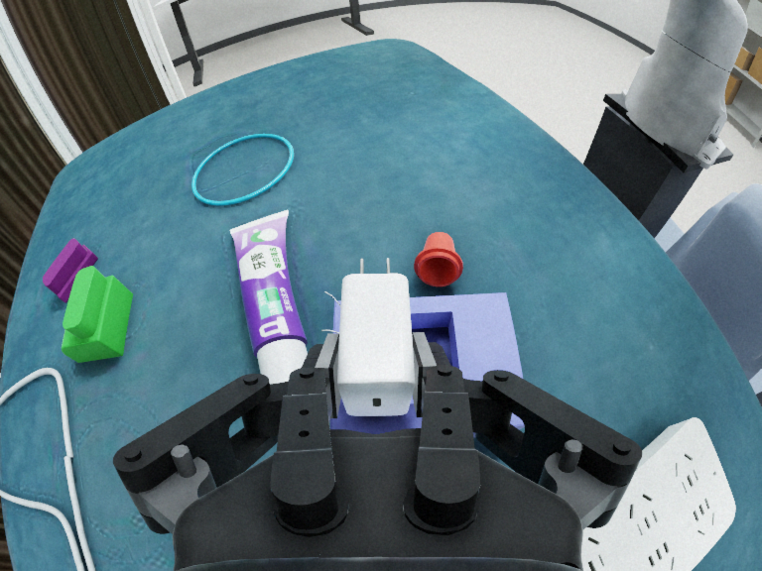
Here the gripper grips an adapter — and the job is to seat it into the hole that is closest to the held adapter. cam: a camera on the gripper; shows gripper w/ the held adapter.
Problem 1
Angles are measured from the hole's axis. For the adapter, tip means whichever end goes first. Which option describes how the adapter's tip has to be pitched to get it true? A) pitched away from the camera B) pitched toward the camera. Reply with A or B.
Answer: A

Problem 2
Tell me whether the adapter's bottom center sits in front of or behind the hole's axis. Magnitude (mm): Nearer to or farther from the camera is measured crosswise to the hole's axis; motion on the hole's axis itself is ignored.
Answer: in front, 9.8 mm

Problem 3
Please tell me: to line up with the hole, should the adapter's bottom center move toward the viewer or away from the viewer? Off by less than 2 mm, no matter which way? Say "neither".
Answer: away

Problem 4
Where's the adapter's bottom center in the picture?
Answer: (376, 369)

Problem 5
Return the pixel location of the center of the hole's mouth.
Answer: (429, 355)

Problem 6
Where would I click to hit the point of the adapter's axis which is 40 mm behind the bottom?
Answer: (375, 333)

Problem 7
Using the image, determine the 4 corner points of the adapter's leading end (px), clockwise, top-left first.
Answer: (352, 328), (399, 327), (403, 415), (350, 416)

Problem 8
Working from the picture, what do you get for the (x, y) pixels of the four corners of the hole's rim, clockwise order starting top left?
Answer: (398, 314), (452, 311), (462, 400), (402, 404)

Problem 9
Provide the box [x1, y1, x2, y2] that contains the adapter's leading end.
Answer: [350, 327, 403, 416]

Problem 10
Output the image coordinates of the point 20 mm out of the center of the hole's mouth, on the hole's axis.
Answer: (432, 341)

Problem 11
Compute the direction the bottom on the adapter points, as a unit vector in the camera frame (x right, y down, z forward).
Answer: [0.00, 0.59, 0.81]

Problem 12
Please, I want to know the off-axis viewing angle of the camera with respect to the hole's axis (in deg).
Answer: 20°

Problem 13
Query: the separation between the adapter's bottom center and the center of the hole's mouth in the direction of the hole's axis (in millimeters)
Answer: 4.8 mm

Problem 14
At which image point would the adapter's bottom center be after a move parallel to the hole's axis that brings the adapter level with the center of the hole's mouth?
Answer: (377, 372)

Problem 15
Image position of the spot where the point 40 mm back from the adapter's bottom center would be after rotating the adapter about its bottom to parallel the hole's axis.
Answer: (370, 340)
